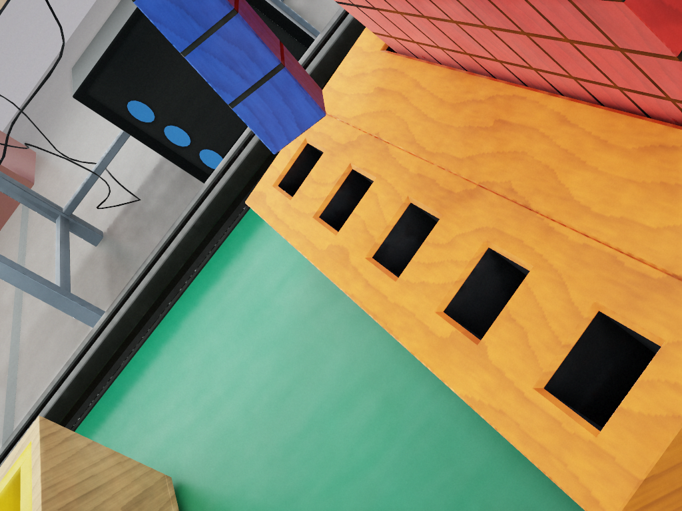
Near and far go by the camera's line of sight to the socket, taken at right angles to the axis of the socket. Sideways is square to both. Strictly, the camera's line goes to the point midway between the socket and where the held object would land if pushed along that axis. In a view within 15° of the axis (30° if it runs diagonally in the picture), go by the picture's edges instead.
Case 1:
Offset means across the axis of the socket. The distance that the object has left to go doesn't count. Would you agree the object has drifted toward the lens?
No

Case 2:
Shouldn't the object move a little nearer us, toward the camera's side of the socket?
Yes

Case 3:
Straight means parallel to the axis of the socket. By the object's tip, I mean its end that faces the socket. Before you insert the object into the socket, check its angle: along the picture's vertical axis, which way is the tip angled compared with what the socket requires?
Down

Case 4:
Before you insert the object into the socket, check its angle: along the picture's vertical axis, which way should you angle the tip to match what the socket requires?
Up

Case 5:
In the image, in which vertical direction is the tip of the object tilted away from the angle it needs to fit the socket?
Down

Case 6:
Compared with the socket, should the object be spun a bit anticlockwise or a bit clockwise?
anticlockwise

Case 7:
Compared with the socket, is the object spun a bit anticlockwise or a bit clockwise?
clockwise

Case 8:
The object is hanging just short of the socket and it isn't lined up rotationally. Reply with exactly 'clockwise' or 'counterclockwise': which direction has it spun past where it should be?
clockwise

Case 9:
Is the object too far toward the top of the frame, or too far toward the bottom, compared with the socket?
Too far toward the top
